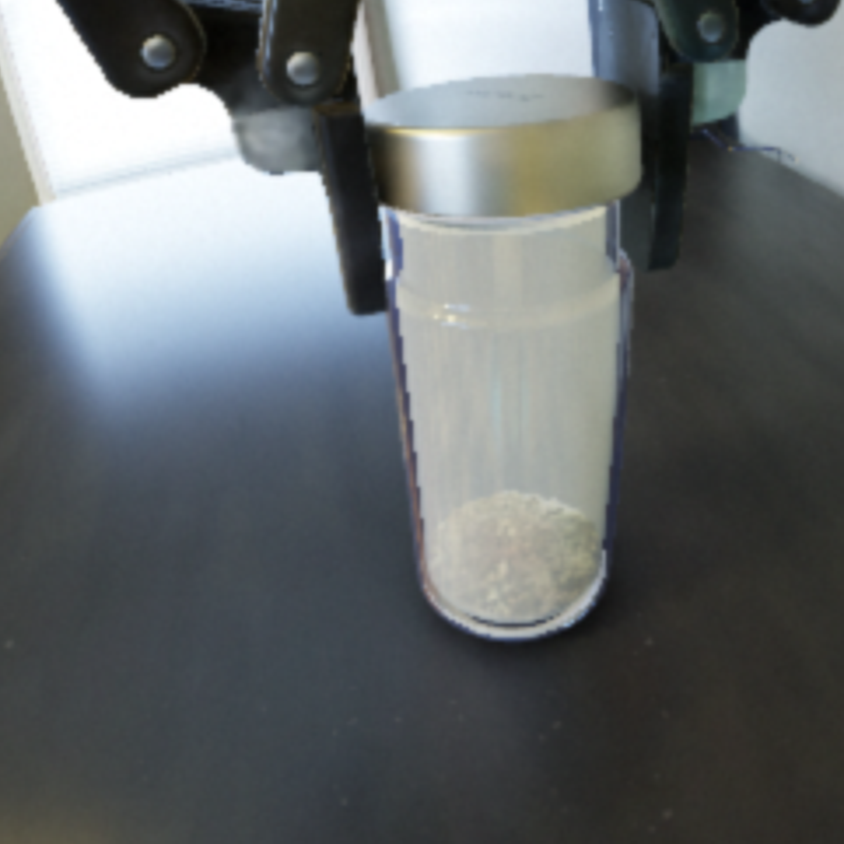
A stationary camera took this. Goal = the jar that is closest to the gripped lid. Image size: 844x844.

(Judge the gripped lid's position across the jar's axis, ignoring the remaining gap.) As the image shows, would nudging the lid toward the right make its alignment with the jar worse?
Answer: Yes

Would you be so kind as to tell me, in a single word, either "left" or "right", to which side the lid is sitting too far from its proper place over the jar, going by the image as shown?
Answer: right
